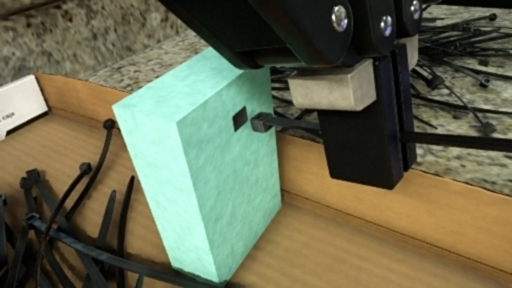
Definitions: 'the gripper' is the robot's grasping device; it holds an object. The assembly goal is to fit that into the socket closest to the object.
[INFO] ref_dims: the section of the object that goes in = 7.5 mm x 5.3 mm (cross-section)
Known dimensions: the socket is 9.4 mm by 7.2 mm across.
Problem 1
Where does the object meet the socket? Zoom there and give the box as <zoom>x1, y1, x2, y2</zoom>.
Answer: <zoom>220, 20, 370, 170</zoom>
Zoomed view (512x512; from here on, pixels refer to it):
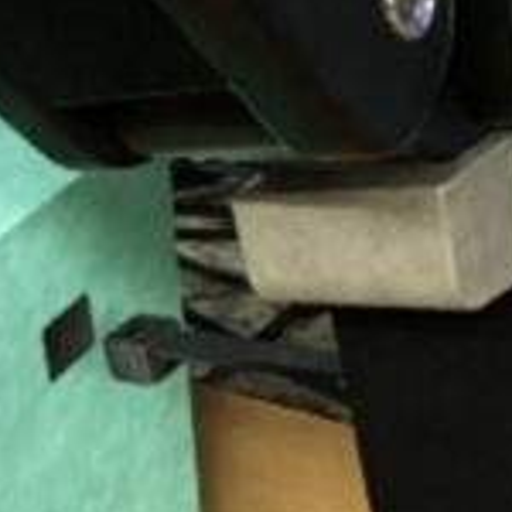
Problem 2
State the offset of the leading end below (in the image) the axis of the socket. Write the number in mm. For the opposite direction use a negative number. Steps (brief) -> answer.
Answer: Leading end at [120, 344], socket at [69, 337]
Gap along the axis ≈ 8.2 mm
Pushed straight in, it lands at [61, 331]
Its miss has a component of 4.3 px up in the image
Scale that way ≈ 8.53 px/mm
Offset = 4.3 / 8.53 = 0.5 mm
Answer: -0.5
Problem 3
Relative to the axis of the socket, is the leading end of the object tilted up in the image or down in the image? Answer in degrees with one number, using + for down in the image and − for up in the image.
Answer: 4
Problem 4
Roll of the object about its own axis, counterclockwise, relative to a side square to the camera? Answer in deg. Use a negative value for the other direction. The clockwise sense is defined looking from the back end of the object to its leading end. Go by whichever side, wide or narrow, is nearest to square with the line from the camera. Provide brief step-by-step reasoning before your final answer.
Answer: Across its leading end, its midline runs from [114, 325] to [126, 363]
Square to the camera, that would run from [123, 322] to [117, 366]
So it's rolled about 34° counterclockwise
Answer: 34
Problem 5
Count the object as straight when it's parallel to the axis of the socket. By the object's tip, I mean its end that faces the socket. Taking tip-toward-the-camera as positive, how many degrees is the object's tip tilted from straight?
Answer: -14 degrees
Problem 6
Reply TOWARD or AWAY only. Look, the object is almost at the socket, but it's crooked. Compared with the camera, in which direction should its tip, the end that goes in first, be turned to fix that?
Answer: TOWARD
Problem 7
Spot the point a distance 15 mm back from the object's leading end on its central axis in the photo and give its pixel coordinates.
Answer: [224, 358]
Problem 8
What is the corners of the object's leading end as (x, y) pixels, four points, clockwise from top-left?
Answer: [93, 341], [134, 309], [146, 348], [106, 380]
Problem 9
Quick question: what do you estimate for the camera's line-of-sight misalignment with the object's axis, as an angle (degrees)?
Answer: 47
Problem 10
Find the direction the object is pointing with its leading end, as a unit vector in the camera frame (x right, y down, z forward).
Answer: [-0.73, -0.14, 0.67]
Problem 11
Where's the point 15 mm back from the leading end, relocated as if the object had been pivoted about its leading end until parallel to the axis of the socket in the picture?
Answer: [239, 371]
